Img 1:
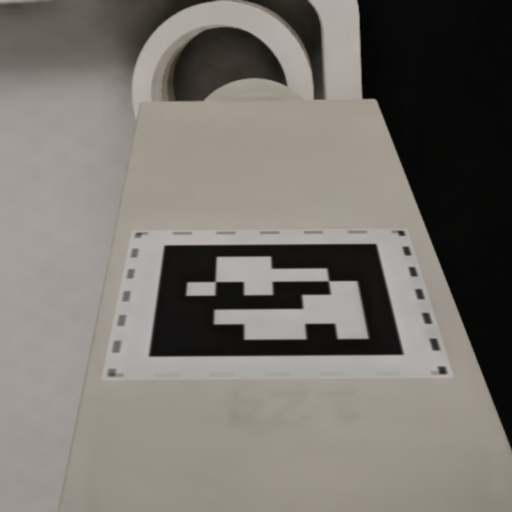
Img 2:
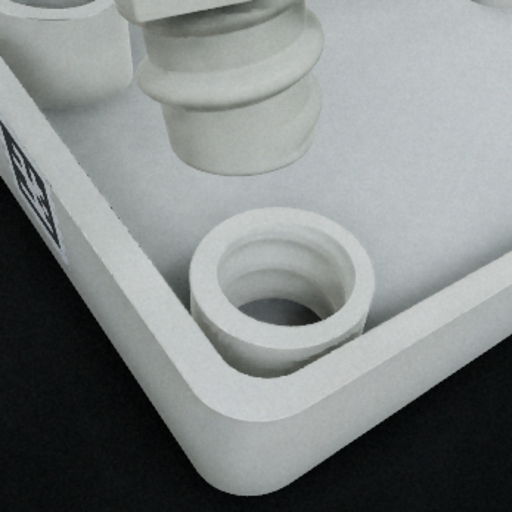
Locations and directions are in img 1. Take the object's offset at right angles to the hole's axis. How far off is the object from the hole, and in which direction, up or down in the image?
3.9 mm down

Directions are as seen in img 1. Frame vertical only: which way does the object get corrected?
Toward the top

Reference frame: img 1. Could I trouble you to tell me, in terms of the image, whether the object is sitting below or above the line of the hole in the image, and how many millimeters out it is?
Below, 3.9 mm

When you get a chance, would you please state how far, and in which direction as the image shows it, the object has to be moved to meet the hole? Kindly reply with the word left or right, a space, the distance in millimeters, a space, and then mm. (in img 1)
left 7.5 mm

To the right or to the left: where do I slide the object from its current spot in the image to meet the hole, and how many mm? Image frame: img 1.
To the left, 7.5 mm

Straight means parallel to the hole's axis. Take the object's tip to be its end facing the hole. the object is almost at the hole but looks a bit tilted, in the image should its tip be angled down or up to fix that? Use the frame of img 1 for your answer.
its tip should be angled down.

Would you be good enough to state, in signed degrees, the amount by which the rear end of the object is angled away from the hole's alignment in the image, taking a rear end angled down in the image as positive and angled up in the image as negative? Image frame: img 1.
+13°

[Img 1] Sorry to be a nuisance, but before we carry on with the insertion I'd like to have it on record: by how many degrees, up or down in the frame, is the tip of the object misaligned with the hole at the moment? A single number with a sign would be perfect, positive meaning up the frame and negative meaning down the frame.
+13°

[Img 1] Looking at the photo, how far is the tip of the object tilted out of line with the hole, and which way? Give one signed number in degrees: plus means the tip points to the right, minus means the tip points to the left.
-4°
